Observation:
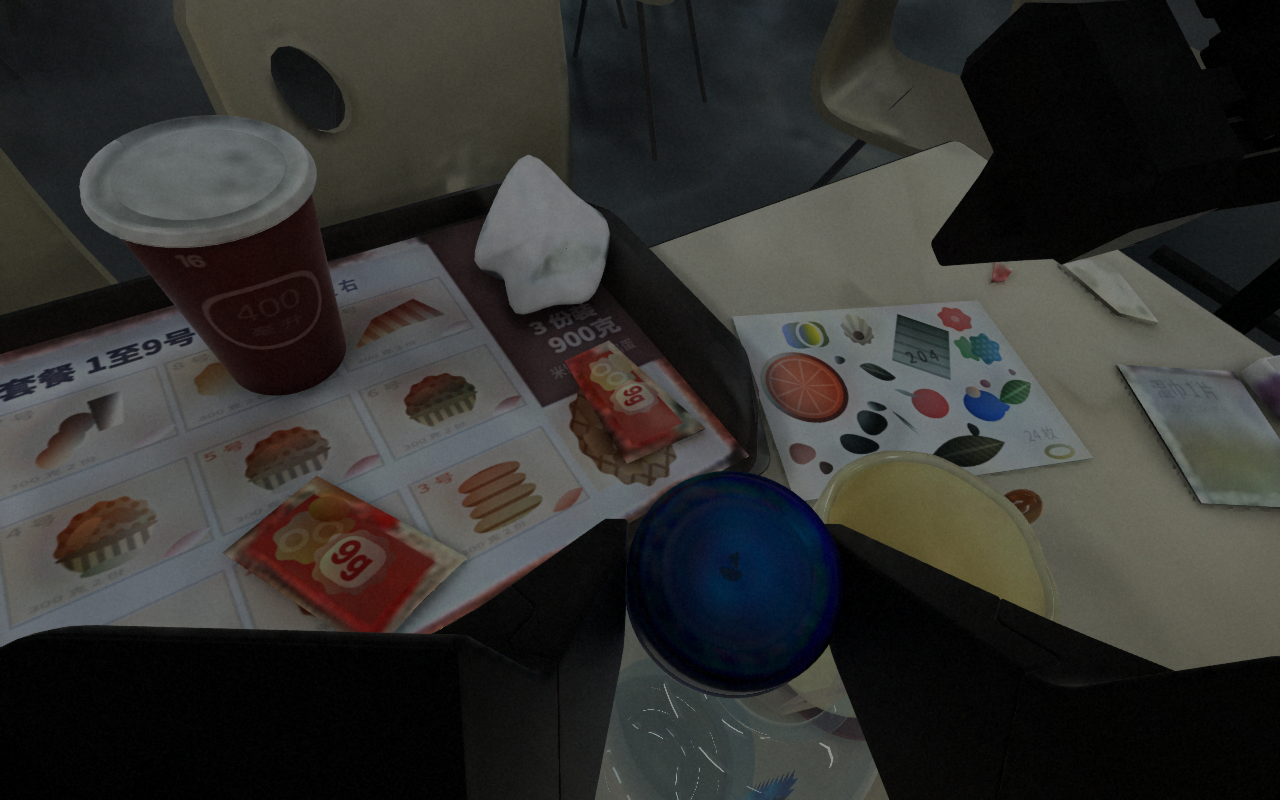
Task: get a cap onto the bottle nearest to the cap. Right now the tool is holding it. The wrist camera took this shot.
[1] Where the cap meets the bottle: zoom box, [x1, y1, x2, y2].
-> [430, 220, 1010, 800]
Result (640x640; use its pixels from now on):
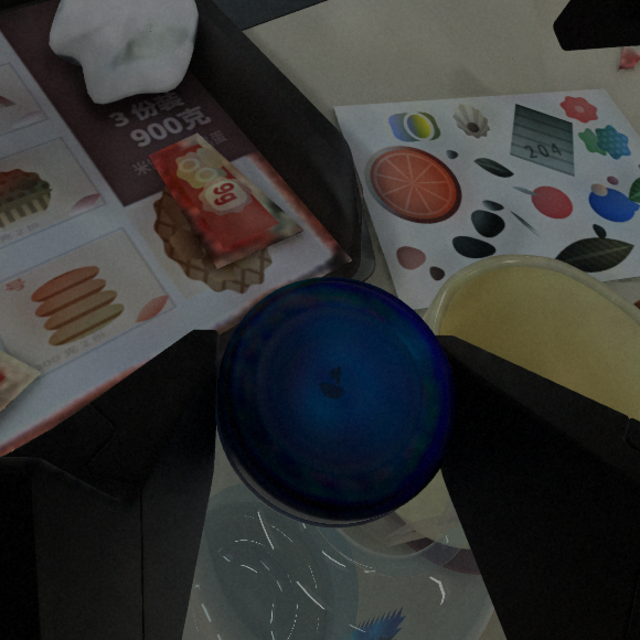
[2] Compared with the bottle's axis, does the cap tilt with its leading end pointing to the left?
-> no
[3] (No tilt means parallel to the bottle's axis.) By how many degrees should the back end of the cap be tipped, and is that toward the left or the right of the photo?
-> 7°, toward the right.
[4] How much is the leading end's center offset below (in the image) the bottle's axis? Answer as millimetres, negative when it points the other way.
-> -0.2
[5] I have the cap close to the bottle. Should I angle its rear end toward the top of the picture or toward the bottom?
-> Top
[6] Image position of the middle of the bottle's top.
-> (411, 444)
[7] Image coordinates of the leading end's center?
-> (323, 408)
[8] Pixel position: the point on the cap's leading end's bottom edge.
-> (330, 527)
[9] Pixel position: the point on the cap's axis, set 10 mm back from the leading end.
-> (332, 395)
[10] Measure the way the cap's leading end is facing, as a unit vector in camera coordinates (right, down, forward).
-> [-0.01, 0.46, 0.89]
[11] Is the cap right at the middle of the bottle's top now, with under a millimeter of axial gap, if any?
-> no
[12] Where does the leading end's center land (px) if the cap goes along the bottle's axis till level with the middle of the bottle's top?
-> (303, 438)
